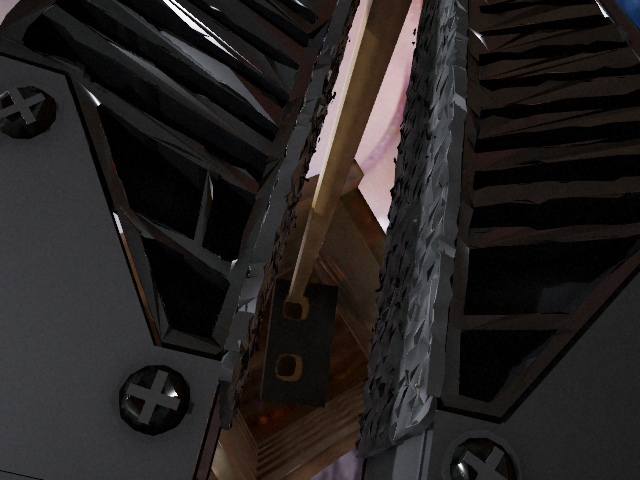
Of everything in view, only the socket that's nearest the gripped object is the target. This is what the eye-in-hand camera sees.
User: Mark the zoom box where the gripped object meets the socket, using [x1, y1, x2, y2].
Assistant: [250, 250, 350, 350]
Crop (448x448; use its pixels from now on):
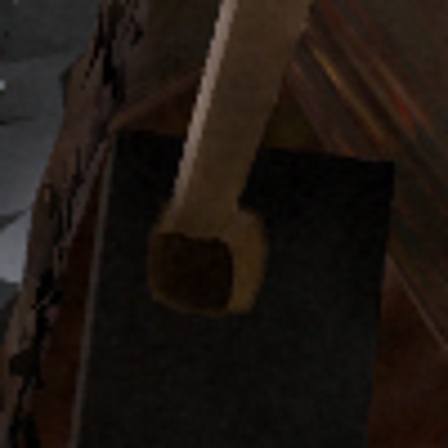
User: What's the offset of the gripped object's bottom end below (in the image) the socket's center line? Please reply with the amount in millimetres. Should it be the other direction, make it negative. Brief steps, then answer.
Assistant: Leading end at (200, 211), socket at (207, 255)
Gap along the axis ≈ 3.4 mm
Pushed straight in, it lands at (198, 214)
Its miss has a component of 41.0 px toward the top of the picture
Scale that way ≈ 11.69 px/mm
Offset = 41.0 / 11.69 = 3.5 mm
Answer: -3.5
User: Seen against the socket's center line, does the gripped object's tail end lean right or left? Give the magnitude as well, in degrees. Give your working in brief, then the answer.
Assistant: Leading end at (200, 211)
50 mm back along its center line: (256, 37)
If it were straight, that would be at (240, 157)
The difference has a component of 15.9 px right
At about 14.45 px/mm, that's 15.9 / 14.45 = 1.1 mm
Its tail end leans asin(1.1 / 50) = 1° that way, so its leading end points left
Answer: 1° right
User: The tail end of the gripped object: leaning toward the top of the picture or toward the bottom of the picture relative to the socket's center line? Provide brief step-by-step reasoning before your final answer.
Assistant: Leading end at (200, 211)
50 mm back along its center line: (256, 37)
If it were straight, that would be at (240, 157)
The difference has a component of 121.7 px toward the top of the picture
At about 14.4 px/mm, that's 121.7 / 14.4 = 8.5 mm
Its tail end leans asin(8.5 / 50) = 10° that way, so its leading end points toward the bottom of the picture
Answer: Up
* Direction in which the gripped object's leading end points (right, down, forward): [-0.11, 0.32, 0.94]
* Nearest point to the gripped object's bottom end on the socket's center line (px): (209, 253)
